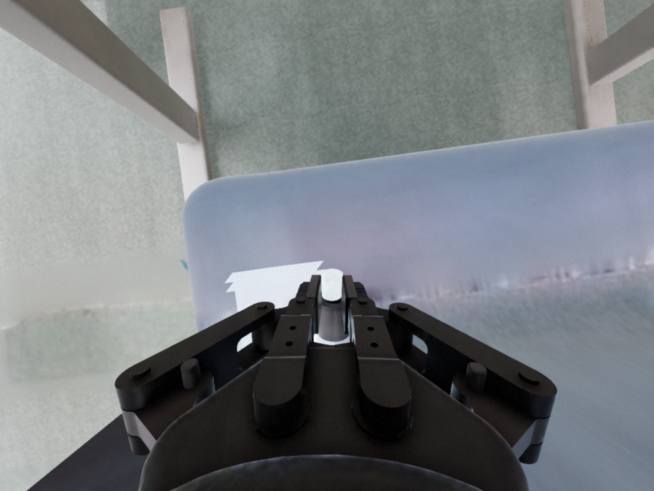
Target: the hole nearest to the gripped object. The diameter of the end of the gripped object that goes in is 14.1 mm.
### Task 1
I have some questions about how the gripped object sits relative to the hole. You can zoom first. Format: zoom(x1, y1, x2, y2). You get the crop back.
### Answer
zoom(300, 260, 400, 360)
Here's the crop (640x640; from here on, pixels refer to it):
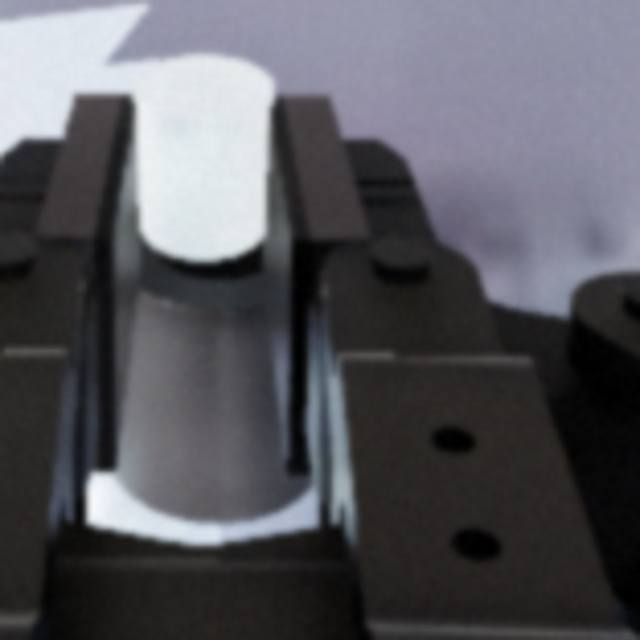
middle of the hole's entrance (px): (217, 242)
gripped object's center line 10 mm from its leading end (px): (203, 147)
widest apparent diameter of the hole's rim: 133 px
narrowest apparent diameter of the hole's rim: 71 px
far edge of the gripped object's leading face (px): (204, 195)
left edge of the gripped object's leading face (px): (139, 228)
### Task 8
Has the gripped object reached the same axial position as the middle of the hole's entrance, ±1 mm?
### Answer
no
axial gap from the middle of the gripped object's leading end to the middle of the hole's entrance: 6.6 mm
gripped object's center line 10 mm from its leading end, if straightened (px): (204, 146)
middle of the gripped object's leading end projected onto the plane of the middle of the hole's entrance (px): (202, 282)
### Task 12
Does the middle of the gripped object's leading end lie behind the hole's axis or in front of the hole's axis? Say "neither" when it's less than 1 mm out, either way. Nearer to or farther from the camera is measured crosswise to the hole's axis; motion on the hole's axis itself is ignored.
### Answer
in front
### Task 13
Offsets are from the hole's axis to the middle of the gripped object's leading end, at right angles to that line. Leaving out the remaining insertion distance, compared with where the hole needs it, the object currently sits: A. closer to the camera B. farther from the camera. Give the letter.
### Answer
A
